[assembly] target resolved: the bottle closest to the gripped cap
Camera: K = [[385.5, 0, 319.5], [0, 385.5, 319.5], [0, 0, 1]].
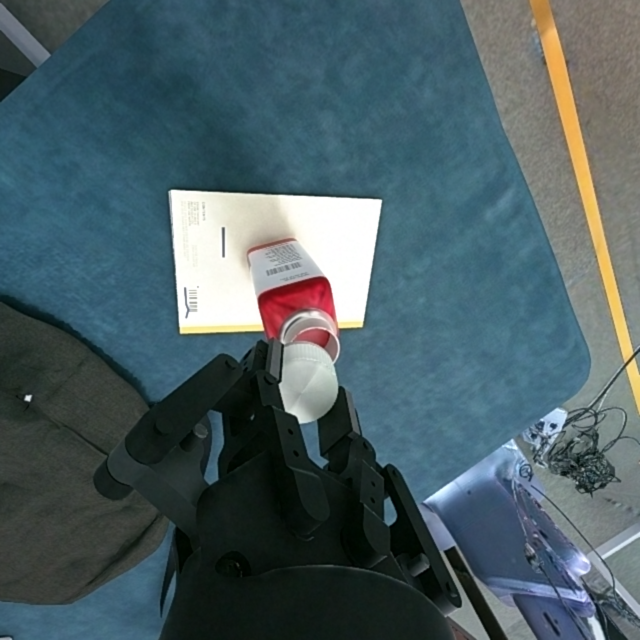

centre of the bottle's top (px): (313,351)
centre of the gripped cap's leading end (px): (298,373)
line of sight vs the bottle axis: 32 degrees
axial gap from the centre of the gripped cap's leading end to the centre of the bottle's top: 24.6 mm
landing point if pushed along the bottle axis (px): (291,352)

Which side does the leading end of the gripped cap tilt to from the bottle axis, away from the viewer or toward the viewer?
away

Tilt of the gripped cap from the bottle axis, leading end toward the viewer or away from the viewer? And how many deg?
5 degrees away

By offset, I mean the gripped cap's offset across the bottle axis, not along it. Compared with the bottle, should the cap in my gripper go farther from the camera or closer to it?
It should go farther from the camera.

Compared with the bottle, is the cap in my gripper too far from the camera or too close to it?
It's too close to the camera.
